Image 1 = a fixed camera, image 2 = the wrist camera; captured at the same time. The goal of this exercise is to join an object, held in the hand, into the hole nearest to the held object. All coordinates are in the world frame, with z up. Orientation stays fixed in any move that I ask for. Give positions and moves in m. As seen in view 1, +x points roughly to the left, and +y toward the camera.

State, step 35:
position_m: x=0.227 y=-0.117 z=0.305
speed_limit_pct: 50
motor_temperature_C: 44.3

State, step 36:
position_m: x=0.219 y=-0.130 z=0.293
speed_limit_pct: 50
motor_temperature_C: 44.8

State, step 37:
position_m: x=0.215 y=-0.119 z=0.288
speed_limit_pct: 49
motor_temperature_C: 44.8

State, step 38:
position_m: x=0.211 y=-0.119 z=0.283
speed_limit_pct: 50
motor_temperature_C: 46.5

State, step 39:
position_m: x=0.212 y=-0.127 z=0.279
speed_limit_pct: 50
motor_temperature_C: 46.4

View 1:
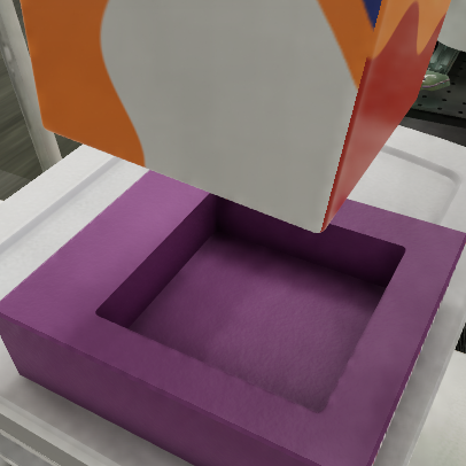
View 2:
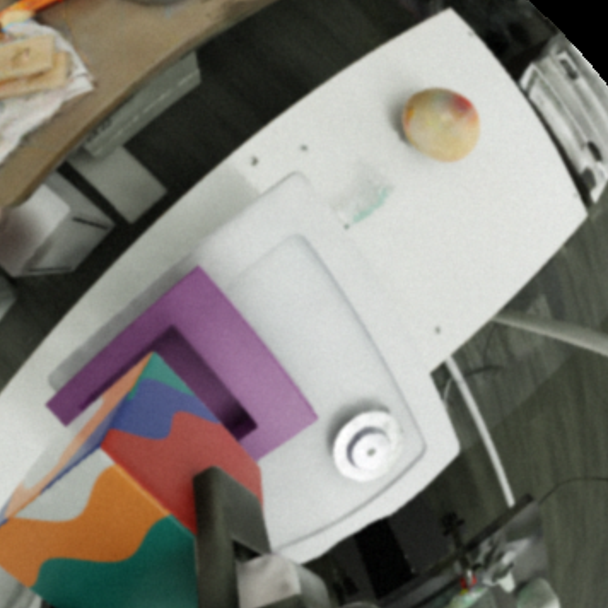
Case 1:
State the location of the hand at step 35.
x=0.227 y=-0.117 z=0.305

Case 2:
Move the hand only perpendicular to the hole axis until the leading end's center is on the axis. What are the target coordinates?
x=0.208 y=-0.128 z=0.279
